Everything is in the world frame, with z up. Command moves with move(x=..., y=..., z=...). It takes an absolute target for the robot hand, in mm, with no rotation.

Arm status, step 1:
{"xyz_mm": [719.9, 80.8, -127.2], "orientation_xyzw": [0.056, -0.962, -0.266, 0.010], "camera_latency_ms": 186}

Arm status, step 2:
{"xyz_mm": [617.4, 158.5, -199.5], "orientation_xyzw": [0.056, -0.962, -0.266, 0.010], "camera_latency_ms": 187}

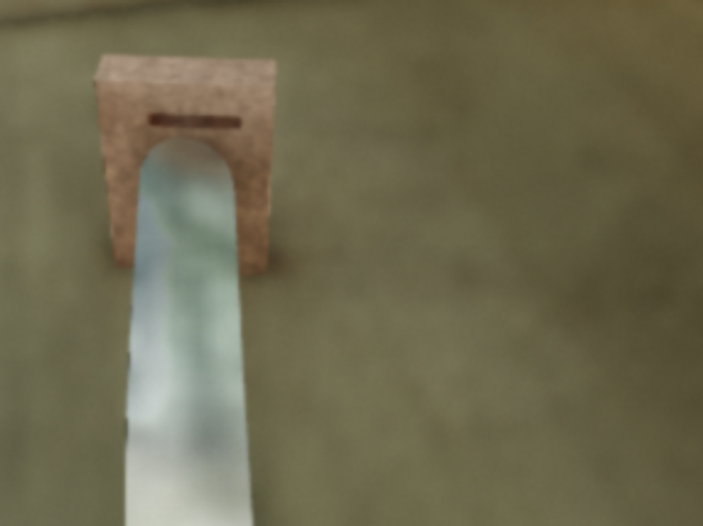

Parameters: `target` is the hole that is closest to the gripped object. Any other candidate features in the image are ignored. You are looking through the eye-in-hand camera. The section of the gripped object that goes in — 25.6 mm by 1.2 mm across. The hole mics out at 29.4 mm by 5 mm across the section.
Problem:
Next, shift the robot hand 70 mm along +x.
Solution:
move(x=687.4, y=158.5, z=-199.5)
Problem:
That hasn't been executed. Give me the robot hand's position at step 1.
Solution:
[719.9, 80.8, -127.2]
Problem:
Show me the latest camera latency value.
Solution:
187 ms
